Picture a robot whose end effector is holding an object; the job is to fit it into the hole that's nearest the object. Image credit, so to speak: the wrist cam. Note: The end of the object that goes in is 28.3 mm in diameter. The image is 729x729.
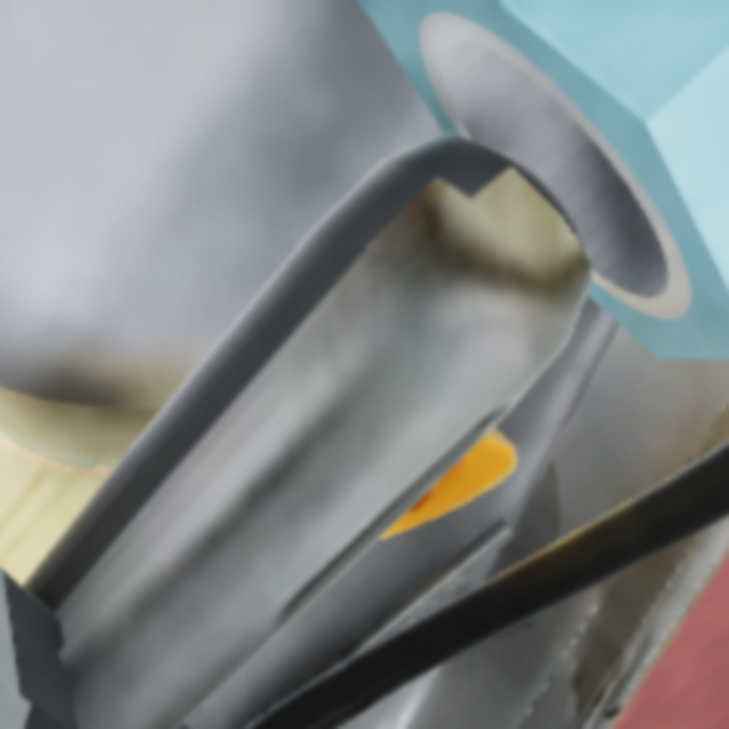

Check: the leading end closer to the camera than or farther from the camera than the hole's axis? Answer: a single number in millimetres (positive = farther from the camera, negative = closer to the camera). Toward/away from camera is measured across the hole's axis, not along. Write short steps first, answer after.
Leading end at [534, 187], hole at [550, 173]
Gap along the axis ≈ 1.2 mm
Pushed straight in, it lands at [542, 179]
Its miss has a component of 10.0 px farther from the camera
Scale that way ≈ 2.7 px/mm
Offset = 10.0 / 2.7 = 3.7 mm
Answer: 3.7
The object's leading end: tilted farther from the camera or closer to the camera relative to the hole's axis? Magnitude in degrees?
farther, 4 deg
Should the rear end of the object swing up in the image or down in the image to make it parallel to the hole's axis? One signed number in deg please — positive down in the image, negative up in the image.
-4
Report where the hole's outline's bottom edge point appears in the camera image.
[658, 297]
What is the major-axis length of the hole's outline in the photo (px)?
333 px
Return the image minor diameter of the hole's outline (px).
95 px
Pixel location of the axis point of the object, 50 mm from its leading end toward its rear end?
[215, 532]
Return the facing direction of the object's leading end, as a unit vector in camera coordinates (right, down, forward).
[0.68, -0.73, 0.02]
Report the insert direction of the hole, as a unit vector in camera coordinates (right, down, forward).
[0.74, -0.67, -0.05]
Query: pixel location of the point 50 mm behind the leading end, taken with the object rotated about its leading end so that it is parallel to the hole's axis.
[190, 505]
